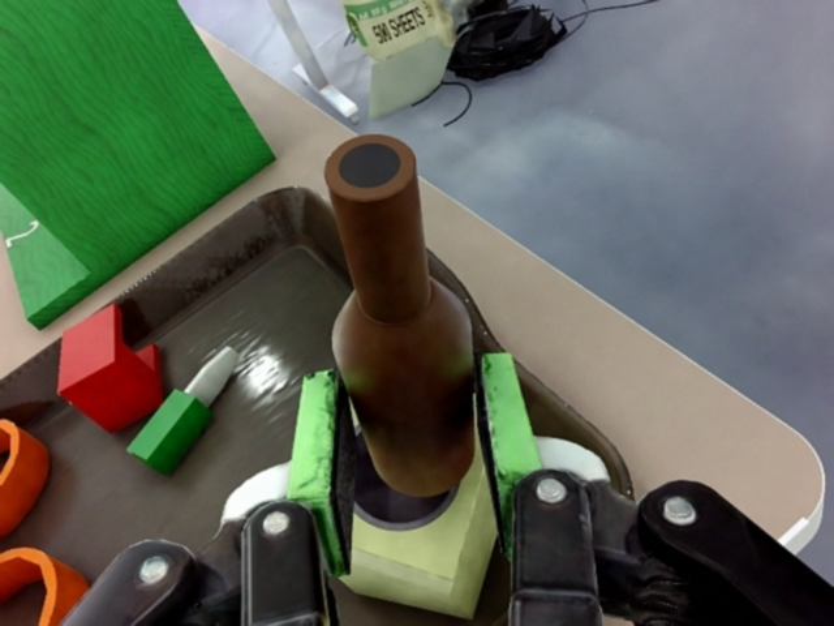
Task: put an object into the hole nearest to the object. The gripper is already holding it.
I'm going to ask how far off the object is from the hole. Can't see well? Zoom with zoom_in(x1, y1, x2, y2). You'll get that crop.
zoom_in(210, 206, 630, 626)
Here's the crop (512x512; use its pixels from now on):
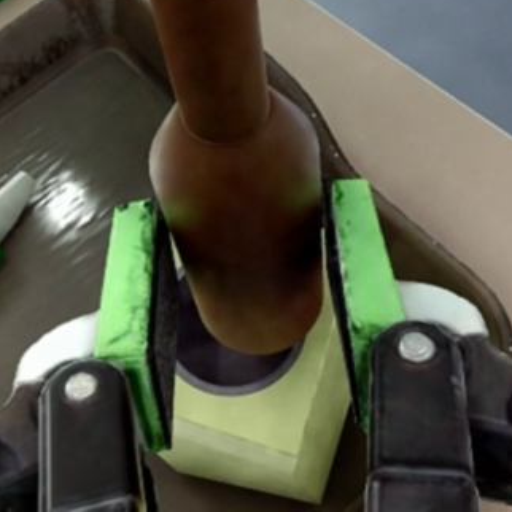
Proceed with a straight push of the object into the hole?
Not yet. Swing the object's rear end 5° right and 4° towards the camera, pivoting on its leading end. Move the object 6.6 mm left and 1.6 mm towards the camera. Then guide it straight in.
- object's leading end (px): [260, 293]
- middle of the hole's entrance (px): [231, 318]
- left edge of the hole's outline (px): [164, 320]
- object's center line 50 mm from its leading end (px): [238, 179]
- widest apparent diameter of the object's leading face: 127 px
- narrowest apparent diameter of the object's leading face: 118 px
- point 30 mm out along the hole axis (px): [228, 275]
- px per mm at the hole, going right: 4.3
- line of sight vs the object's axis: 23°
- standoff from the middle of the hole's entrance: 13.1 mm
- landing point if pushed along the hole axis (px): [259, 310]
